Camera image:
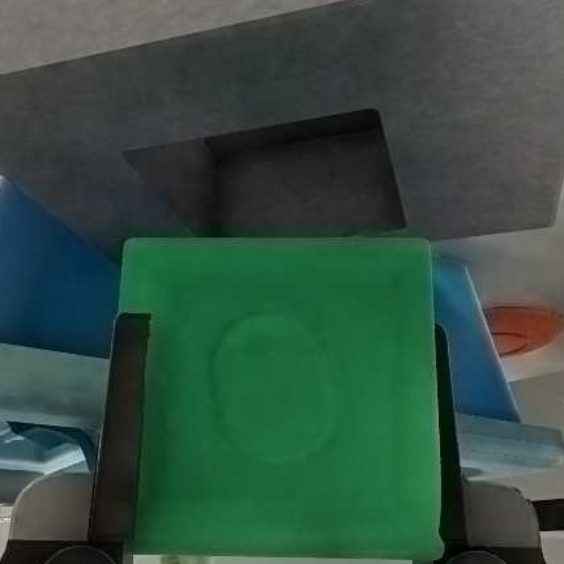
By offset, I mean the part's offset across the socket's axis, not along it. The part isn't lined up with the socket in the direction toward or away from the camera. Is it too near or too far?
Too near
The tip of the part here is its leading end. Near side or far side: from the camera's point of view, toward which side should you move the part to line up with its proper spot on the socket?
Far side
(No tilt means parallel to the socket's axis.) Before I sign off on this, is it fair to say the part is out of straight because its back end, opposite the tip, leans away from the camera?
Yes
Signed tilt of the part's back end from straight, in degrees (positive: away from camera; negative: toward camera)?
+4.2°
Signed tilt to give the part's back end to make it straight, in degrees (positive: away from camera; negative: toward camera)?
-4.2°
